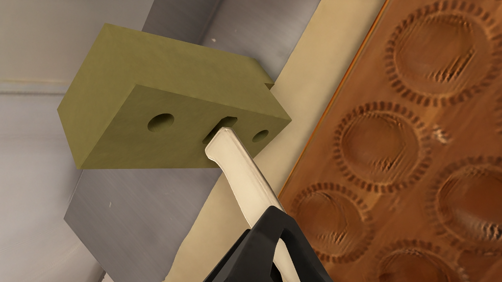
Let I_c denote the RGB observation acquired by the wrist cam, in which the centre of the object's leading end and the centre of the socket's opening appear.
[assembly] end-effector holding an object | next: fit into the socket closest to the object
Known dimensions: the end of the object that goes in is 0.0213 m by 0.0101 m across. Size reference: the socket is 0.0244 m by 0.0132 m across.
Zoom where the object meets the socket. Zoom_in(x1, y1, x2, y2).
zoom_in(150, 70, 310, 230)
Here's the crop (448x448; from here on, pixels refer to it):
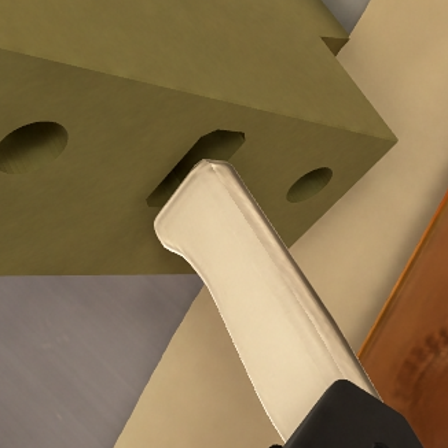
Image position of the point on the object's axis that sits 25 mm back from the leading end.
[242, 281]
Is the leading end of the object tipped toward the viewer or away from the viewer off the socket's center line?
Away
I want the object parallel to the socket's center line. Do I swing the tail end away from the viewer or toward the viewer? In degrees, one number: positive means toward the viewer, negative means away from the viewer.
-6
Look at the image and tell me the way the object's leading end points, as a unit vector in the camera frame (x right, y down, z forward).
[-0.47, -0.71, 0.52]
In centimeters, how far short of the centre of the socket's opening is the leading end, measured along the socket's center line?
0.20 cm
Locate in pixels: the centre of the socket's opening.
[195, 170]
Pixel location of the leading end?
[188, 189]
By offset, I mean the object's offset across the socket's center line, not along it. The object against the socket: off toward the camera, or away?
away
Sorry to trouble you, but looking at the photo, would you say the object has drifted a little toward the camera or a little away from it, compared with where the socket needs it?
away
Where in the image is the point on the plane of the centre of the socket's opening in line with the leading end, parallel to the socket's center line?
[184, 182]
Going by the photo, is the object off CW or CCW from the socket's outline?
It's off 3° CCW.
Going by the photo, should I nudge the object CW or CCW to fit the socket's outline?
Nudge it 3° CW.
